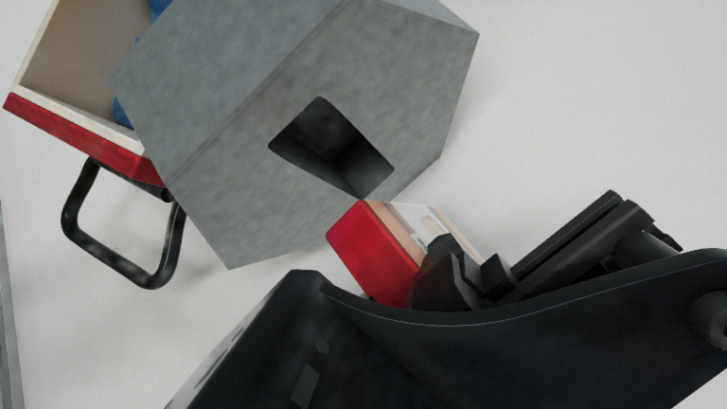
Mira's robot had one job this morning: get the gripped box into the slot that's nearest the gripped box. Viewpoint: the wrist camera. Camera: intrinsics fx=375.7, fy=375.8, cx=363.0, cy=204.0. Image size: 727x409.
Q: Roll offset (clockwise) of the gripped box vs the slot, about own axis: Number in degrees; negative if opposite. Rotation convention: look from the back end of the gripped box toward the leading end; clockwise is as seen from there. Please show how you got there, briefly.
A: Across its leading end, its midline runs from (375, 231) to (406, 201)
Matched to the slot, that would run from (374, 231) to (408, 202)
So it's rolled about 11° anticlockwise
Final answer: -11

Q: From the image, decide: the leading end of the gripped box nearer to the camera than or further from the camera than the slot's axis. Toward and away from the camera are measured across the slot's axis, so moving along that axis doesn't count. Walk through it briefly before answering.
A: Leading end at (391, 216), slot at (346, 161)
Gap along the axis ≈ 25.6 mm
Pushed straight in, it lands at (351, 169)
Its miss has a component of 9.9 px further from the camera
Scale that way ≈ 1.19 px/mm
Offset = 9.9 / 1.19 = 8.3 mm
Final answer: further

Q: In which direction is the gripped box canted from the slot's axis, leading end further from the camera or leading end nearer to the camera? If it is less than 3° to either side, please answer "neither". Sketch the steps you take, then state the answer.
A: If it were straight, the gripped box would be seen about 73° from end-on
It's seen about 74° from end-on
Its back end leans 74 - 73 = 1° further from the camera, so its leading end points nearer to the camera
Final answer: neither

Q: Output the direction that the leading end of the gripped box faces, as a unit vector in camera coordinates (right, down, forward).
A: [-0.59, -0.73, 0.34]

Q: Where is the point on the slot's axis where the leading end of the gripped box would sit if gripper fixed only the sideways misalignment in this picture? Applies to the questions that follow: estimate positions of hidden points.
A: (387, 210)
